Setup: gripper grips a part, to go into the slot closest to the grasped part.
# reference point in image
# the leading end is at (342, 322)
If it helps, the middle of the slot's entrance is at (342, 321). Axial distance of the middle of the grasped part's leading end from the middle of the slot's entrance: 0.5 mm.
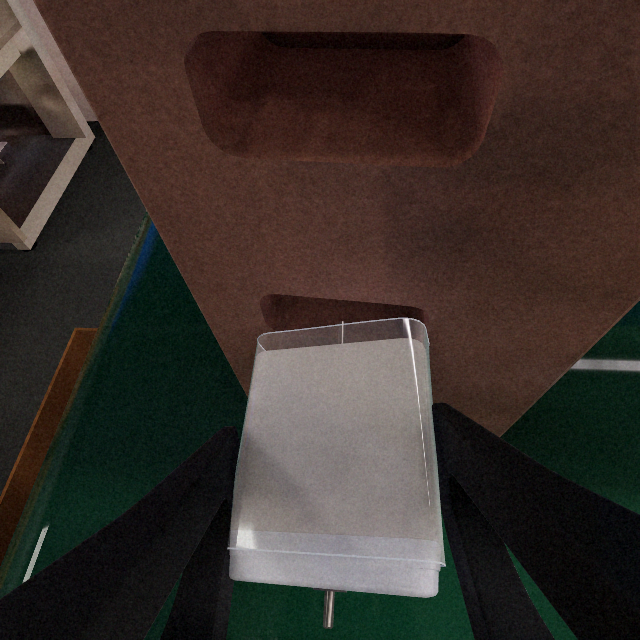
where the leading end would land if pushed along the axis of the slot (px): (342, 320)
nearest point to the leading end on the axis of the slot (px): (342, 322)
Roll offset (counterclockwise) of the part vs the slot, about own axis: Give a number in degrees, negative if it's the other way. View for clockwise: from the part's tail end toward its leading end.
+15.4
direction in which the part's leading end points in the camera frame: [0.07, -0.85, 0.52]
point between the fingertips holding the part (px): (334, 436)
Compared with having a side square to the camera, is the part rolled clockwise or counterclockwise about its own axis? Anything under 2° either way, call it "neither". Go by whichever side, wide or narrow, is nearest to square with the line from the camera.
counterclockwise
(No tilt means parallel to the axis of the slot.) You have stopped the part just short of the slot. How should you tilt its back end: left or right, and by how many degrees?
Left, 4.4°
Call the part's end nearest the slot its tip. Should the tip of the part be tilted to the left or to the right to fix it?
The tip should be tilted to the right.
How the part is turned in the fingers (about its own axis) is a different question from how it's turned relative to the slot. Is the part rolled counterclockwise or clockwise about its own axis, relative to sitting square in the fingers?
counterclockwise
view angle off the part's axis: 58.6°
